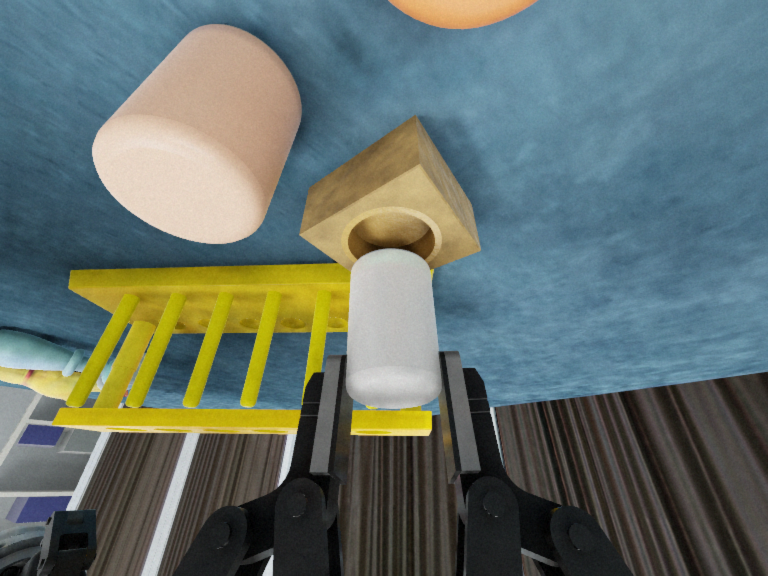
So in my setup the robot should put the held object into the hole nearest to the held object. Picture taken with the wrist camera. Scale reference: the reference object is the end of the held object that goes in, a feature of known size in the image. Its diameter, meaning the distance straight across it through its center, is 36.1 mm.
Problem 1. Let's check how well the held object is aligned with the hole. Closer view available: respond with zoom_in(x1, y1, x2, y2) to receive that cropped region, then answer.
zoom_in(230, 150, 510, 430)
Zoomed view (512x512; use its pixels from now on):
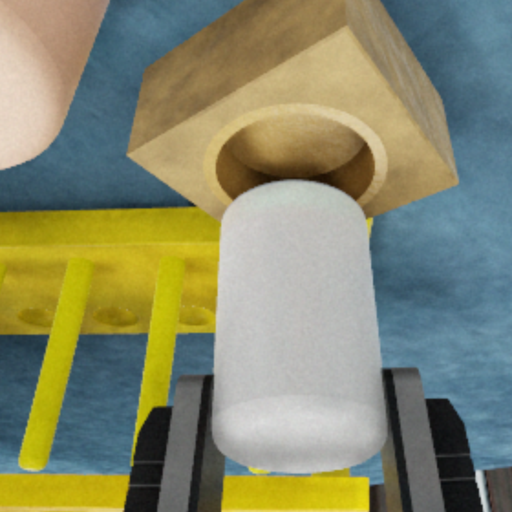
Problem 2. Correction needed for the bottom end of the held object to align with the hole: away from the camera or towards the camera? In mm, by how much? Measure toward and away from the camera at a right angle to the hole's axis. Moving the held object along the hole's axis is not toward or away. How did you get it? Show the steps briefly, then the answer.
Leading end at (293, 229), hole at (295, 173)
Gap along the axis ≈ 5.5 mm
Pushed straight in, it lands at (293, 211)
Its miss has a component of 38.7 px away from the camera
Scale that way ≈ 2.57 px/mm
Offset = 38.7 / 2.57 = 15.1 mm
Answer: 15.1 mm towards
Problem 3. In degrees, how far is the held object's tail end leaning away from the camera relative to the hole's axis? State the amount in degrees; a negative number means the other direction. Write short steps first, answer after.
If it were straight, the held object would be seen about 55° from end-on
It's seen about 51° from end-on
Its tail end leans 55 - 51 = 4° towards the camera, so its leading end points away from the camera
Answer: -4
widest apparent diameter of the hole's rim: 160 px
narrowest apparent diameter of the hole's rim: 105 px
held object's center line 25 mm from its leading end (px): (294, 317)
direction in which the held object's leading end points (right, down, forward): [0.01, -0.80, 0.60]
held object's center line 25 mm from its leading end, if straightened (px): (293, 321)
